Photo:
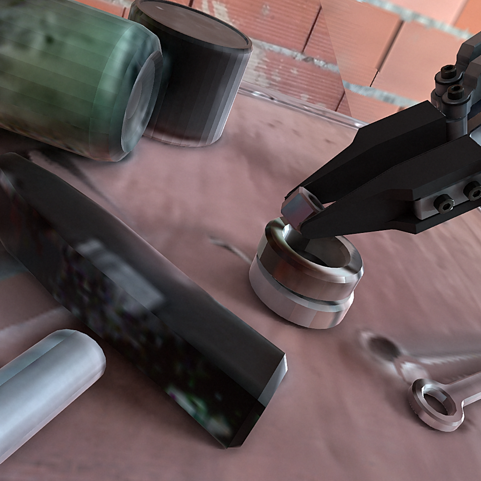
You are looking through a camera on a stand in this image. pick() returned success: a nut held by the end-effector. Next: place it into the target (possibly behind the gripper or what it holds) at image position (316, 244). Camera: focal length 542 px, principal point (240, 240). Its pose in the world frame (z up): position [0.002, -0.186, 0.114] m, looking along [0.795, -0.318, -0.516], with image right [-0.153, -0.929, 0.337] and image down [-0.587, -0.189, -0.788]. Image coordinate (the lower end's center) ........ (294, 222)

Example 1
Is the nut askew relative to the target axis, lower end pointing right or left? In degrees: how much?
Left, 20.5 degrees
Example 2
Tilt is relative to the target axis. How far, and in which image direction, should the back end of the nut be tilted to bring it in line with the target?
20.5° to the left
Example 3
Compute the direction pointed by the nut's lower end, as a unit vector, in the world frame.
[-0.01, 0.40, -0.92]
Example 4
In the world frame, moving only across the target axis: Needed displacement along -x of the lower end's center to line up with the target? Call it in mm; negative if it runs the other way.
1
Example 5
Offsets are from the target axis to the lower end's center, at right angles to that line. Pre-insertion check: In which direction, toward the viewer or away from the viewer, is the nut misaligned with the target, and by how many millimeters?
Toward the viewer, 5 mm
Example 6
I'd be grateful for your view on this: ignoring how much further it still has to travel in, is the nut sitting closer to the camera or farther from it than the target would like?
closer
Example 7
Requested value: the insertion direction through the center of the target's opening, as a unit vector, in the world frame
[0.00, 0.00, -1.00]
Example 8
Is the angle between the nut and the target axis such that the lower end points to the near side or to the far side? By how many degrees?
Near side, 12.2 degrees
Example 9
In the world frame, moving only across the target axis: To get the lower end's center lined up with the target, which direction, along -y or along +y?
-y
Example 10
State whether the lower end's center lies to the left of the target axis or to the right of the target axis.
Left
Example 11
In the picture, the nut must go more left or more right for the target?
More right
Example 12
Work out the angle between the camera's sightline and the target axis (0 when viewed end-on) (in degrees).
62.0 degrees
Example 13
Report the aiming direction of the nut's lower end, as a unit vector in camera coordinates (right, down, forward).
[-0.68, 0.65, 0.34]
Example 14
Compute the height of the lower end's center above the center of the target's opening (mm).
6 mm
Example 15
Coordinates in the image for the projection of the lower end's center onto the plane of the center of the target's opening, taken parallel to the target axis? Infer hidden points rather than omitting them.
(287, 236)
